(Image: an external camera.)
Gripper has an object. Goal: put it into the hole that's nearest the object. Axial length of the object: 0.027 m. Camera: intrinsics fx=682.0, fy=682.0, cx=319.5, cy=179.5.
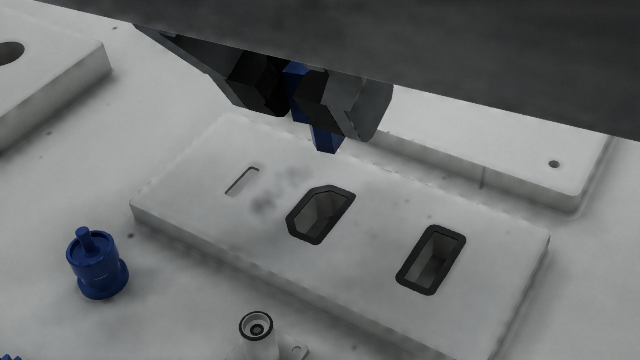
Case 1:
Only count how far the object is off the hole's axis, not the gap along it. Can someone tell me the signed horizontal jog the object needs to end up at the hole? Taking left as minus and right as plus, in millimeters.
-6.9 mm

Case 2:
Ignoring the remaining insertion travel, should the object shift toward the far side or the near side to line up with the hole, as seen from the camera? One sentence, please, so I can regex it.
It should shift toward the near side.

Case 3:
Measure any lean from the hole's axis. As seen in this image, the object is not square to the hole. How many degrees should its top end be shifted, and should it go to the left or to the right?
4.7 degrees, to the right

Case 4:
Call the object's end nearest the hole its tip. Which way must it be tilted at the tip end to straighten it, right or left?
left
